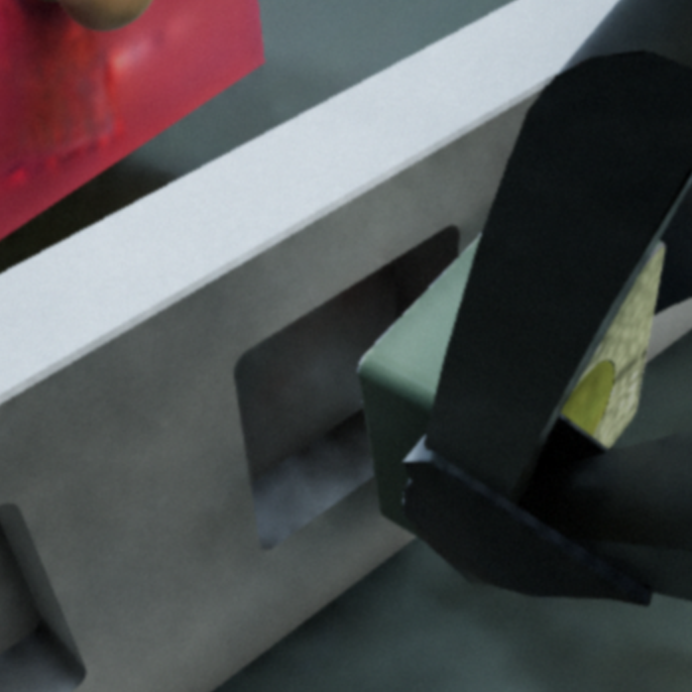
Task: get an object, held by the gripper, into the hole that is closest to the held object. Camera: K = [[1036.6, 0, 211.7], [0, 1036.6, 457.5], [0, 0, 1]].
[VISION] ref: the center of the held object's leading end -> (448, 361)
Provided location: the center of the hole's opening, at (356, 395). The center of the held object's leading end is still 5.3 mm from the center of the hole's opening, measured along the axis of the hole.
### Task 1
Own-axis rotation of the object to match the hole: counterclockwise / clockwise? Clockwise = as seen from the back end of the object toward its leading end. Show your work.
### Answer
Across its leading end, its midline runs from (367, 449) to (523, 280)
Matched to the hole, that would run from (366, 437) to (522, 293)
So it's rolled about 8° counterclockwise
=> clockwise
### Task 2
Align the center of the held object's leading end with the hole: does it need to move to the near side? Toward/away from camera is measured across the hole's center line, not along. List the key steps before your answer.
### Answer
Leading end at (448, 361), hole at (356, 395)
Gap along the axis ≈ 5.3 mm
Pushed straight in, it lands at (422, 344)
Its miss has a component of 25.3 px to the far side
Scale that way ≈ 3.63 px/mm
Offset = 25.3 / 3.63 = 7.0 mm
=> yes
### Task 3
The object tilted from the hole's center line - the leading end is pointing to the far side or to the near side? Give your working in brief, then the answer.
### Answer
If it were straight, the object would be seen about 61° from end-on
It's seen about 67° from end-on
Its back end leans 67 - 61 = 6° to the far side, so its leading end points to the near side
=> near side
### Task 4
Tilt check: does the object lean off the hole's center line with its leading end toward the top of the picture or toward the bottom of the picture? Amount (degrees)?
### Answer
down, 6°
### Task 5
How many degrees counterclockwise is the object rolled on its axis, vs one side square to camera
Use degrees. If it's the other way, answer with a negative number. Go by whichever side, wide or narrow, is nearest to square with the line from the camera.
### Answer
-34
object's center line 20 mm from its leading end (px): (573, 422)
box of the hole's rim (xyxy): [231, 217, 461, 556]
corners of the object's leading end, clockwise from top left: (526, 182), (520, 360), (379, 520), (354, 362)
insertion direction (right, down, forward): [-0.61, -0.52, 0.60]
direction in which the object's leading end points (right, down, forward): [-0.72, -0.46, 0.53]
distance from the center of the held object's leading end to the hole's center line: 13.3 mm
